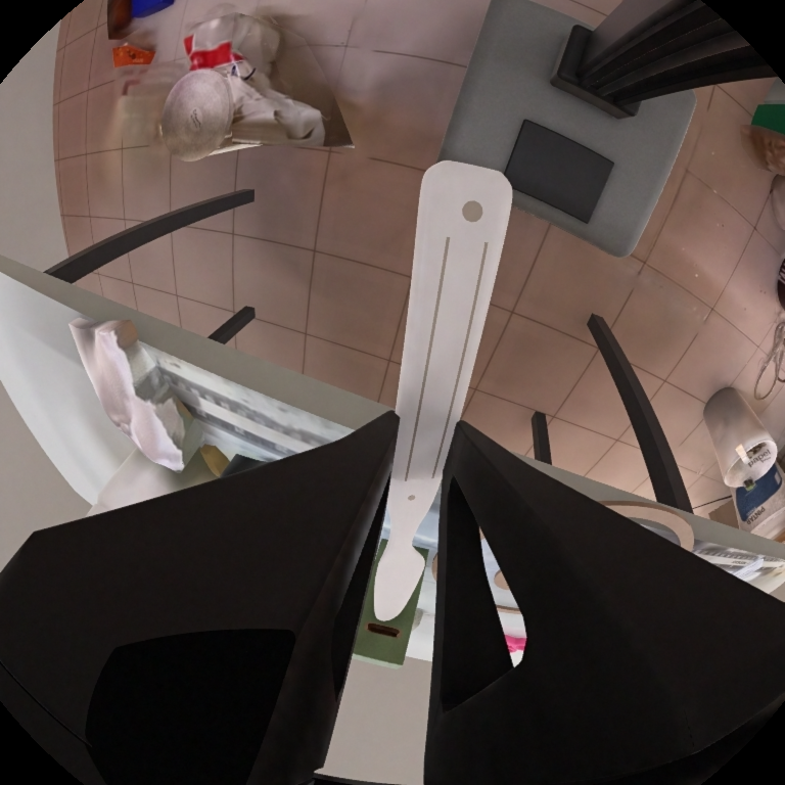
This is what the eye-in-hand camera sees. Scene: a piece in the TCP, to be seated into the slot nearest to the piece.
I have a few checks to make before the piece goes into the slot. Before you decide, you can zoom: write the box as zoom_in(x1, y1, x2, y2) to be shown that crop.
zoom_in(330, 570, 440, 680)
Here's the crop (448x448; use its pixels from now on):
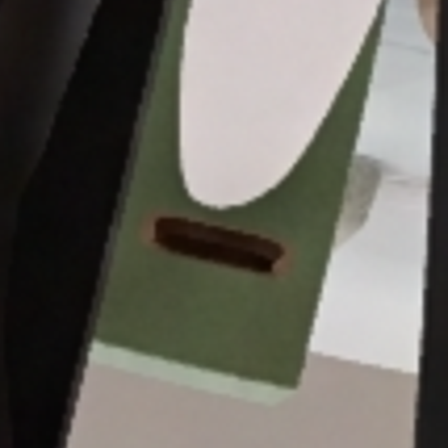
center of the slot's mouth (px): x=217, y=244
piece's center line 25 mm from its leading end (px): x=248, y=138
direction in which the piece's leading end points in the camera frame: [-0.10, 0.83, 0.55]
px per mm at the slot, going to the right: 7.4
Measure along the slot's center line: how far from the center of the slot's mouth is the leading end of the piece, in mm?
Hard to tell from nearly end-on: about 1 to 22 mm. A look from the side would settle it.
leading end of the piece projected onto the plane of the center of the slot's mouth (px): x=224, y=216
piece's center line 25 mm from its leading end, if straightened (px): x=246, y=160
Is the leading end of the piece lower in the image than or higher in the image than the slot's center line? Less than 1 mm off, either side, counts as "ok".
higher
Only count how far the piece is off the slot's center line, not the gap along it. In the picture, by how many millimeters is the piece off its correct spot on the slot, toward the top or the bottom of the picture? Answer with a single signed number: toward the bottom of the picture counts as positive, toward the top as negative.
-4.2 mm
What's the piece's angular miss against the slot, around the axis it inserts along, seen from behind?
25 degrees counterclockwise
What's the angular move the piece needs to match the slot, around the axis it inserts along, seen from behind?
25 degrees clockwise
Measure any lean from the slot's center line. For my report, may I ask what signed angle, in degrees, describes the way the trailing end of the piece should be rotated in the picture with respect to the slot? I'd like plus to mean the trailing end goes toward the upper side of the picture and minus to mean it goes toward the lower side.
-7°
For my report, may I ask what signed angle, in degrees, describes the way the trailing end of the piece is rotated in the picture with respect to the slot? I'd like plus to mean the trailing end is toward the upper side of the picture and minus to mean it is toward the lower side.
+7°
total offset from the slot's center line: 4.3 mm
